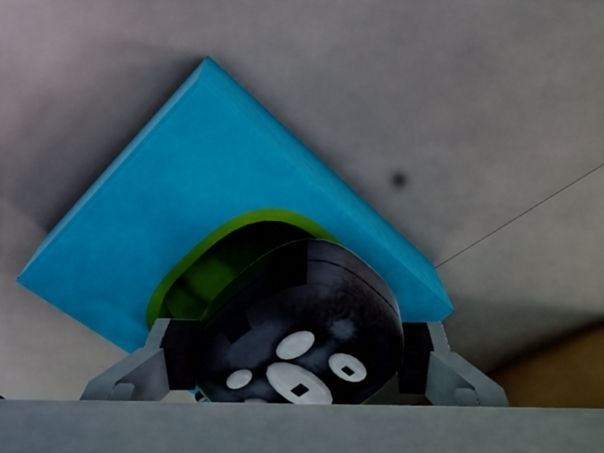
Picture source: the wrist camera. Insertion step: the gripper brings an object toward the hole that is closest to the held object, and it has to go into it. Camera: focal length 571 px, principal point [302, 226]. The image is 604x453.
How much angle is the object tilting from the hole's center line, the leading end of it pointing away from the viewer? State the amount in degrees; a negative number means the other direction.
-3

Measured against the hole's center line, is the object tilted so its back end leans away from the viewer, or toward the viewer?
Away

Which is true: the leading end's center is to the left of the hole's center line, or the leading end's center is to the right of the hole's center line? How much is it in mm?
Right, 14.0 mm

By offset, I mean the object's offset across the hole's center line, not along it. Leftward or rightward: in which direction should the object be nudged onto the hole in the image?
Leftward

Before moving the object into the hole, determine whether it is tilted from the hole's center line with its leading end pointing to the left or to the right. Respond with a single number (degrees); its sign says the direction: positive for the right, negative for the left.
4

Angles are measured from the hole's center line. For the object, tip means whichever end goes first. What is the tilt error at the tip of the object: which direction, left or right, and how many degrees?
Right, 4°

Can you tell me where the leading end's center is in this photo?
[298, 316]

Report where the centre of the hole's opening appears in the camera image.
[257, 308]

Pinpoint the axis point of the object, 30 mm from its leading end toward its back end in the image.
[295, 382]

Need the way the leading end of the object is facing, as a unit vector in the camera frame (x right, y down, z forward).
[0.02, -0.52, 0.85]

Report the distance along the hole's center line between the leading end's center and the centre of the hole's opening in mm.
4.4 mm

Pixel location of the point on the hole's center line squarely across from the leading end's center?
[257, 316]

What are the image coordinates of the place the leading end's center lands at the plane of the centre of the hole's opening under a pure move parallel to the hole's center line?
[297, 309]
